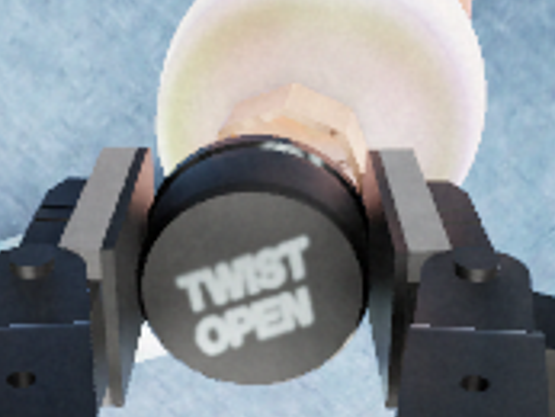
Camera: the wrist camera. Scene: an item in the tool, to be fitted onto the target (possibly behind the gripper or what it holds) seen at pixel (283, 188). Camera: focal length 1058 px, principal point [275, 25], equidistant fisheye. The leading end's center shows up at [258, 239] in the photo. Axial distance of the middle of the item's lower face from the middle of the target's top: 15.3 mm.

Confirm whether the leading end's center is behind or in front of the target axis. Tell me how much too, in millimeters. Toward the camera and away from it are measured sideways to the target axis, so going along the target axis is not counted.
behind, 2.5 mm
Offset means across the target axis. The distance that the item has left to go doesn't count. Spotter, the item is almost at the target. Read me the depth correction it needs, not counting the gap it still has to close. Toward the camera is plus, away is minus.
+2.5 mm
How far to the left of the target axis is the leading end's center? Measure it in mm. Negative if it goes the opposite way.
1.1
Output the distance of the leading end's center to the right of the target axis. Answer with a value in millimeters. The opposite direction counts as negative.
-1.1
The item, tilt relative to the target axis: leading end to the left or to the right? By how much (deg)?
left, 7°
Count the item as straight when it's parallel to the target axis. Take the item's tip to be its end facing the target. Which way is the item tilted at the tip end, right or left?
Left
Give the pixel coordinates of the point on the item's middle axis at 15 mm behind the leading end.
[256, 287]
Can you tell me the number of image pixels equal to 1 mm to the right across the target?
6.3
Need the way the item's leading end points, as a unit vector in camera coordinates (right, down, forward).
[0.00, -0.24, 0.97]
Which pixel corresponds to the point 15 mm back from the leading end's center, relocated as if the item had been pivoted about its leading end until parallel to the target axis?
[241, 285]
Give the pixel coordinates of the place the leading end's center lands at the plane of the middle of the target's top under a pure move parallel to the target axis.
[272, 199]
